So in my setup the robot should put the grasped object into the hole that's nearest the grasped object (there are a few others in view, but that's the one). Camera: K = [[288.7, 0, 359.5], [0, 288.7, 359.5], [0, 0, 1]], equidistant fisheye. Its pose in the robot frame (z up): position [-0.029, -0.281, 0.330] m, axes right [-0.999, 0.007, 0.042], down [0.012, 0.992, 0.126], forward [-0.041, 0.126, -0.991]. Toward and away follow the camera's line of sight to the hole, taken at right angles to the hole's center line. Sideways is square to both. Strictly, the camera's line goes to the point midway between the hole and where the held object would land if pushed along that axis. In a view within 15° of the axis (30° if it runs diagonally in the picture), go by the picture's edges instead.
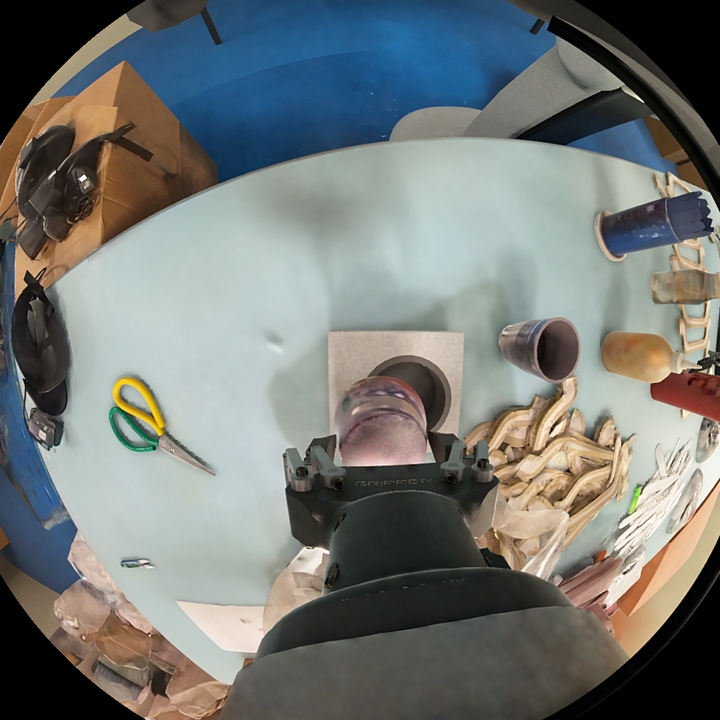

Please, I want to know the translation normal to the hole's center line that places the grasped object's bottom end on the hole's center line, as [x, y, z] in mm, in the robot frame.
[-31.6, -5.6, 0.0]
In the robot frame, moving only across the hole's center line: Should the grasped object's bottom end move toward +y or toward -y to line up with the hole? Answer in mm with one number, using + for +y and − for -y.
-6
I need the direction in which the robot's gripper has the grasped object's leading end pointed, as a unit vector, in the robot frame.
[-0.05, -0.07, -1.00]
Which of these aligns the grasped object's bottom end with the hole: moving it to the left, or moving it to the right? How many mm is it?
31 mm right
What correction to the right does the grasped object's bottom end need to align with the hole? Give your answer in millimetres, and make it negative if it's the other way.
31
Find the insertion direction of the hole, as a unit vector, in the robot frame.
[0.00, 0.00, -1.00]
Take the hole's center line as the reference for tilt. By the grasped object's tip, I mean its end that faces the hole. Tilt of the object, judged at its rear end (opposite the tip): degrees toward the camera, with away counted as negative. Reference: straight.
-2°
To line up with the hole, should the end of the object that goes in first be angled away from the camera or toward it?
away
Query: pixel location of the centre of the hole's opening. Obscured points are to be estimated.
(406, 402)
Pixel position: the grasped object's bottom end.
(379, 420)
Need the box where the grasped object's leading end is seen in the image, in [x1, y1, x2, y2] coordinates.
[333, 375, 424, 459]
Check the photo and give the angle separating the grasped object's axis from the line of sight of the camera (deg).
24
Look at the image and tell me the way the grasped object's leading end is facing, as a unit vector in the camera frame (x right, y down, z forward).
[0.01, -0.20, 0.98]
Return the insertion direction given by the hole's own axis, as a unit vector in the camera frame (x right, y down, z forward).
[-0.04, -0.13, 0.99]
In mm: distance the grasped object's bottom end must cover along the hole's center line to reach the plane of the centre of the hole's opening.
Hard to tell from this far: roughly 13 to 43 mm. A closer look would settle it.
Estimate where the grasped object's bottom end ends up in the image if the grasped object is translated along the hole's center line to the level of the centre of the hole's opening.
(375, 408)
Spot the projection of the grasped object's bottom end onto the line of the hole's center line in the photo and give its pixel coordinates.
(414, 412)
